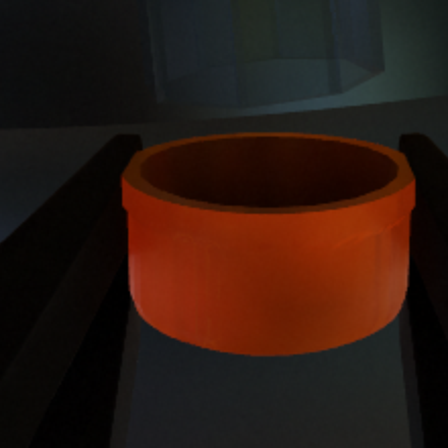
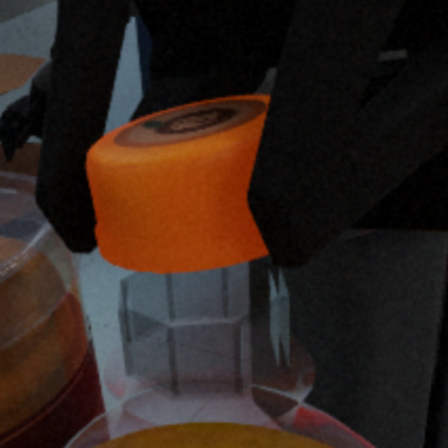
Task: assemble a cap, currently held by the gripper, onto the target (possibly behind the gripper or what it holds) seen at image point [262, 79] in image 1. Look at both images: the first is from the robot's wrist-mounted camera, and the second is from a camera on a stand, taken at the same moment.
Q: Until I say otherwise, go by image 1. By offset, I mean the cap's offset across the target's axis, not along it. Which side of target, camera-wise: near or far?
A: Near.
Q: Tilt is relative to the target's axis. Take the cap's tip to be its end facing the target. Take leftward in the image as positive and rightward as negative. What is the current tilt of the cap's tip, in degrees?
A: -5°
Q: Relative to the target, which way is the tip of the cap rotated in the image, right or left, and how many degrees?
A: Right, 5 degrees
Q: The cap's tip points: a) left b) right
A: b
